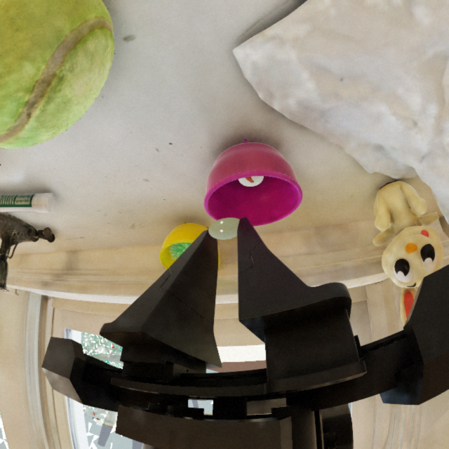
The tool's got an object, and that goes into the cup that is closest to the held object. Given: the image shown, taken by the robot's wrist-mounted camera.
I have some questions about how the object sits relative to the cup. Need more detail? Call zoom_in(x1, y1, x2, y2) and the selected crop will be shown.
zoom_in(130, 90, 350, 310)
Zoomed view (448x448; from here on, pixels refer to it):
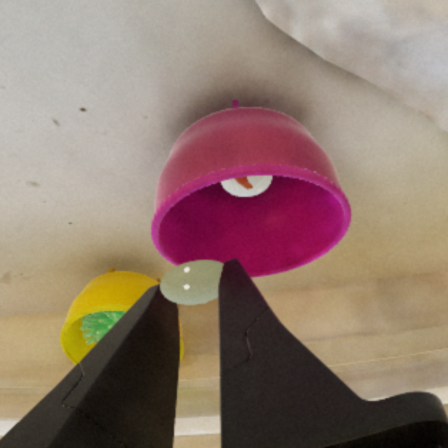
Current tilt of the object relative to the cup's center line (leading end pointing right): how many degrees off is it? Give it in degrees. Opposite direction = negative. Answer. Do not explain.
-8
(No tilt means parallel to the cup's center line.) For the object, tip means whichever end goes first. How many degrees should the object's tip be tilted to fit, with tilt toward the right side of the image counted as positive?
8°
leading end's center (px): (194, 272)
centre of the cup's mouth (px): (252, 235)
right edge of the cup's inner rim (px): (343, 228)
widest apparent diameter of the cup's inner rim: 186 px
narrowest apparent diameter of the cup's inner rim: 98 px
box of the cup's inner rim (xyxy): [158, 176, 344, 276]
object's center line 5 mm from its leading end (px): (197, 289)
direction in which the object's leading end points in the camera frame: [-0.17, -0.89, 0.41]
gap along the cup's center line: 11.1 mm
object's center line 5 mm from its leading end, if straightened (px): (195, 289)
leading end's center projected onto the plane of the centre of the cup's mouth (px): (192, 238)
